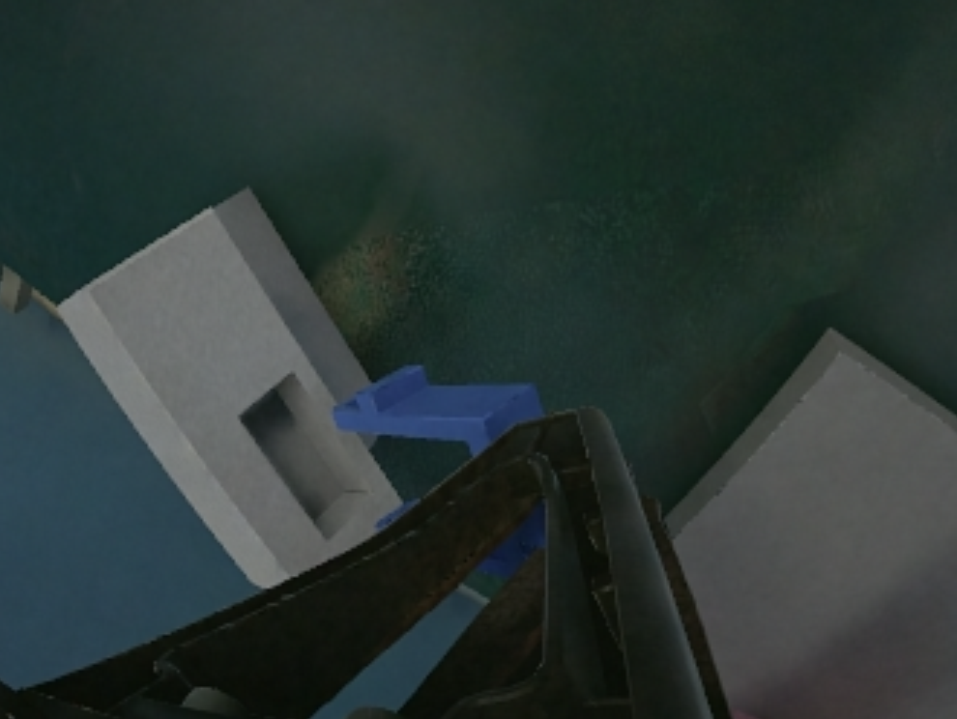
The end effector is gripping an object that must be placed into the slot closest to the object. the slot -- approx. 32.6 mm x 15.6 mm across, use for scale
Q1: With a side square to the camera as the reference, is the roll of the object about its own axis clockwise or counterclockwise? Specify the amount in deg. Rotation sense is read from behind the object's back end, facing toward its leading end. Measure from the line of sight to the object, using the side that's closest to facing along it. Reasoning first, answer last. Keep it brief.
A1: Across its leading end, its midline runs from (349, 398) to (397, 527)
Square to the camera, that would run from (385, 392) to (362, 537)
So it's rolled about 34° counterclockwise
So: Counterclockwise, 34°
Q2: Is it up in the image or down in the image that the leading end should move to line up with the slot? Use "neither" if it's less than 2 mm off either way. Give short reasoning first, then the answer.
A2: Leading end at (374, 465), slot at (309, 457)
Gap along the axis ≈ 7.1 mm
Pushed straight in, it lands at (354, 464)
Its miss has a component of 5.2 px down in the image
Scale that way ≈ 4.8 px/mm
Offset = 5.2 / 4.8 = 1.1 mm
So: neither
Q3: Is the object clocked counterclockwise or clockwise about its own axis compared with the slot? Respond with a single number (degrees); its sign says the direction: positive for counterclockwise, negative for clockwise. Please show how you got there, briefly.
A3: Across its leading end, its midline runs from (349, 398) to (397, 527)
Matched to the slot, that would run from (337, 406) to (408, 518)
So it's rolled about 13° clockwise
So: -13
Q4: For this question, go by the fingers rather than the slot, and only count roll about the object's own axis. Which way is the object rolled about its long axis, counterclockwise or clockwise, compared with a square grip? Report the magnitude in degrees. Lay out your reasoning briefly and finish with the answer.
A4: Across its leading end, its midline runs from (349, 398) to (397, 527)
Square in the fingers, that would run from (337, 406) to (408, 518)
So it's rolled about 13° clockwise
So: Clockwise, 13°
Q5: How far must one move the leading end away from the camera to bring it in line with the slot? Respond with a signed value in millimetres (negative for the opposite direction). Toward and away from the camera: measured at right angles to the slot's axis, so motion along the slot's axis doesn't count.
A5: -10.9
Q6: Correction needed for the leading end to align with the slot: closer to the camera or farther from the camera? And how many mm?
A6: Closer, 10.9 mm
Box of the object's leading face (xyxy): [327, 386, 417, 541]
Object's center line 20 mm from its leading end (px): (439, 474)
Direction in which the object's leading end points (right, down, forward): [-0.57, 0.15, 0.81]
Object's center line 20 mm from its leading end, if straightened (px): (439, 466)
